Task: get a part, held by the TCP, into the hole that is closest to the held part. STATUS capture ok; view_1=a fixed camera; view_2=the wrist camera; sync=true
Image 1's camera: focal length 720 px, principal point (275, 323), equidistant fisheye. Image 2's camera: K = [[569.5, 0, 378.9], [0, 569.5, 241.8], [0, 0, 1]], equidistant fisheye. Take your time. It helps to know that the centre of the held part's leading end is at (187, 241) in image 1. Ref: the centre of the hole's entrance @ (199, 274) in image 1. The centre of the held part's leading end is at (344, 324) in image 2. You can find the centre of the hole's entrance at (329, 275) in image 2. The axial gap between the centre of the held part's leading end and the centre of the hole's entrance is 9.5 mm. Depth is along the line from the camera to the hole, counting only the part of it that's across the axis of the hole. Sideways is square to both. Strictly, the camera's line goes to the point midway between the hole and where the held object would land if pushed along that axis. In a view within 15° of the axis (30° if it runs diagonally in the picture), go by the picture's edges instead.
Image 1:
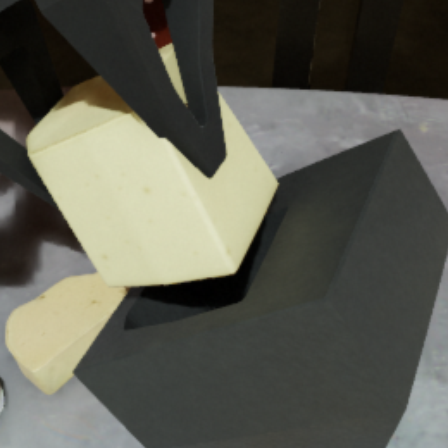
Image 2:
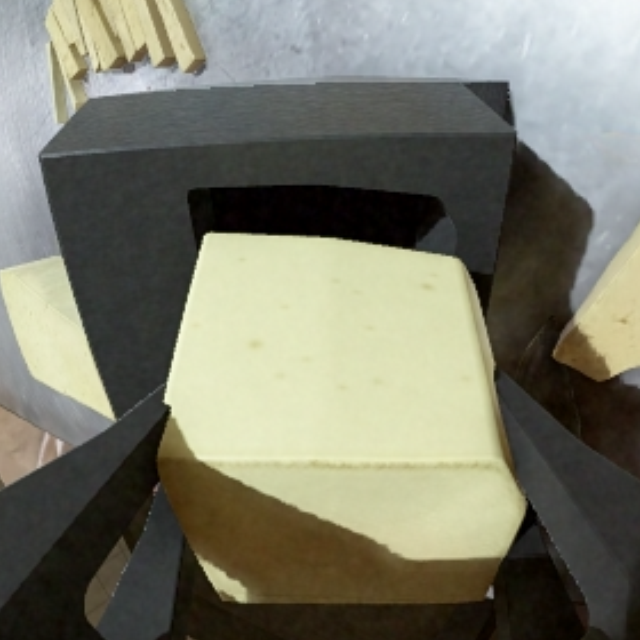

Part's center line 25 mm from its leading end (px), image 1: (151, 182)
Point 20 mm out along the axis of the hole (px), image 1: (164, 229)
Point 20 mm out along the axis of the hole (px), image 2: (339, 327)
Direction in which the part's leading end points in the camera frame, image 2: [-0.02, -0.50, 0.87]
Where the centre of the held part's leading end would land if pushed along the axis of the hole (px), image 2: (339, 300)
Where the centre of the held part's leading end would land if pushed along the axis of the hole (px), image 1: (203, 262)
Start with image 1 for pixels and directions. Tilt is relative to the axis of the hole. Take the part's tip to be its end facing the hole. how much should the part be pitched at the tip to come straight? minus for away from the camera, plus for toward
+7.1°
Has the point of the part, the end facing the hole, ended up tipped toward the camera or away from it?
Away from it
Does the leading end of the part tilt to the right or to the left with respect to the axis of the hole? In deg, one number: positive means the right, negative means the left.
-5.9
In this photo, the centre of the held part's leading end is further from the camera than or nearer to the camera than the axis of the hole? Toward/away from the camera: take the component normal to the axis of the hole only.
Further
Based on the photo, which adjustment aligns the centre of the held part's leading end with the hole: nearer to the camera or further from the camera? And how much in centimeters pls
Nearer, 0.74 cm
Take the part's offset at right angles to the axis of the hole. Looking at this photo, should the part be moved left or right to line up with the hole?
It should be moved left.
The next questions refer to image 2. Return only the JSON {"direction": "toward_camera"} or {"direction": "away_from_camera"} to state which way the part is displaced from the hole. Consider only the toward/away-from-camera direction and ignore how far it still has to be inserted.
{"direction": "away_from_camera"}
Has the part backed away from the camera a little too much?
Yes
